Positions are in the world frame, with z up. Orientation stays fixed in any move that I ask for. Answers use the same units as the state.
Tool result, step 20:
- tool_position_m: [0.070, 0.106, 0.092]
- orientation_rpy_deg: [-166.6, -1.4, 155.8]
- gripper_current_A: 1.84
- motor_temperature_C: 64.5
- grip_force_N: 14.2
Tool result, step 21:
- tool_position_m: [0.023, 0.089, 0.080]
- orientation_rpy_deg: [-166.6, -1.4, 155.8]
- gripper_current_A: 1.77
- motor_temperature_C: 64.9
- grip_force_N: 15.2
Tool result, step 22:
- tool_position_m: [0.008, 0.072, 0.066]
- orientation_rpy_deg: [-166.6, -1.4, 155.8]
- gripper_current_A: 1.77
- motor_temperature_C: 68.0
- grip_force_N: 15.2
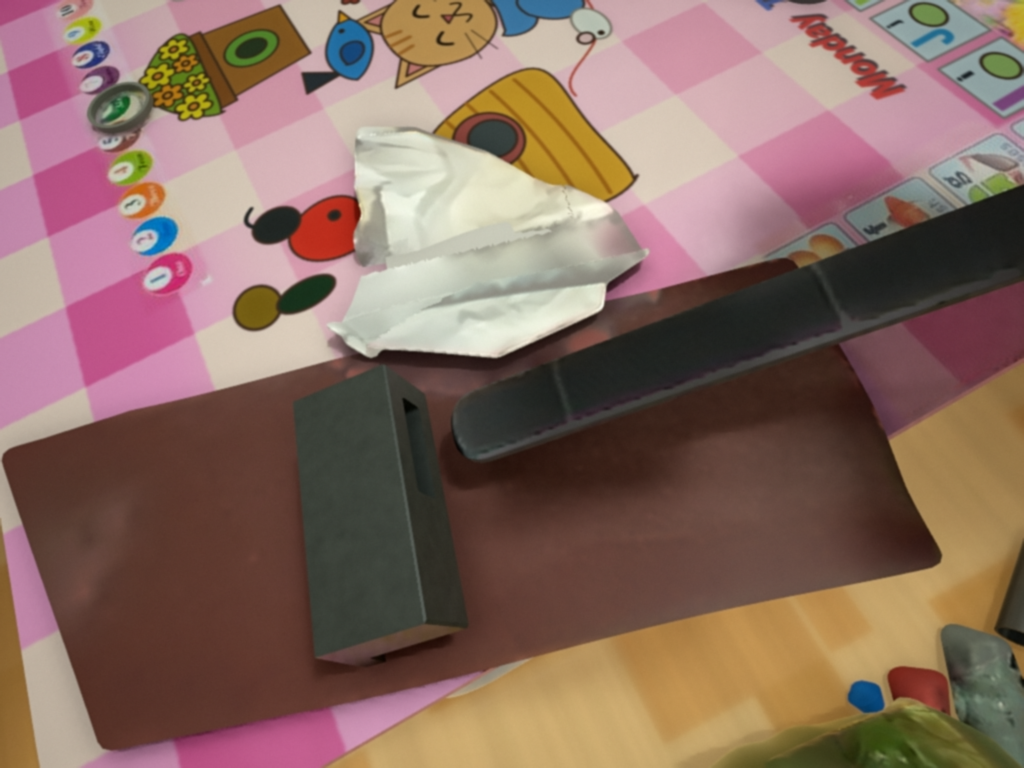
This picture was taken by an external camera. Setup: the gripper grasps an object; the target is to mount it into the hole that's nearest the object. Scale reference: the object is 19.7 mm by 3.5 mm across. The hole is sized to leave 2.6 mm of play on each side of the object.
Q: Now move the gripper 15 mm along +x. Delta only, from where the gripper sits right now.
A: [0.015, 0.000, 0.000]
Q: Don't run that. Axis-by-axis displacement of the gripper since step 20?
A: [-0.062, -0.034, -0.026]
